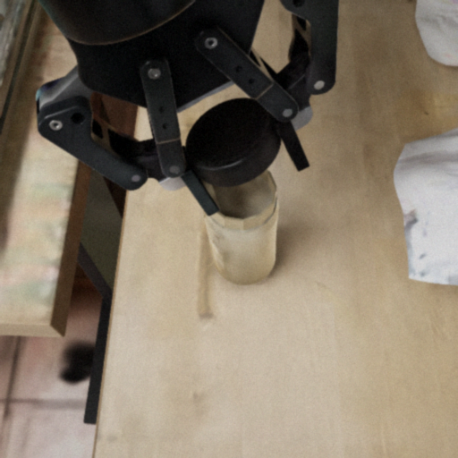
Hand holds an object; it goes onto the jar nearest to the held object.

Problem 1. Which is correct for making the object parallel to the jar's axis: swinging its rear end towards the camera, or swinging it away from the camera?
towards
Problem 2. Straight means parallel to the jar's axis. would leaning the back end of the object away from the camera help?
no
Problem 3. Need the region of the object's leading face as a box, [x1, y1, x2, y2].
[196, 116, 281, 187]
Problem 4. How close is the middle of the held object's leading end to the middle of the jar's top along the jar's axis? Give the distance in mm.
39.1 mm
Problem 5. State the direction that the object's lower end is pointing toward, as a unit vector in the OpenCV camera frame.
[0.38, 0.55, 0.74]
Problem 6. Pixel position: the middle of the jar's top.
(240, 189)
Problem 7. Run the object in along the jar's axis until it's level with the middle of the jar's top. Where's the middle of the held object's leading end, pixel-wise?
(239, 188)
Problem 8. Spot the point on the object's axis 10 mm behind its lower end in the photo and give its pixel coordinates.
(230, 138)
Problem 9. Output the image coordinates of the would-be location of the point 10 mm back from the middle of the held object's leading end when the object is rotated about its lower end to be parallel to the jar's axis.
(237, 139)
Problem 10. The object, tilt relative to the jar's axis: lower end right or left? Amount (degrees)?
20° right
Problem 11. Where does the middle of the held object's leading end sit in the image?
(238, 150)
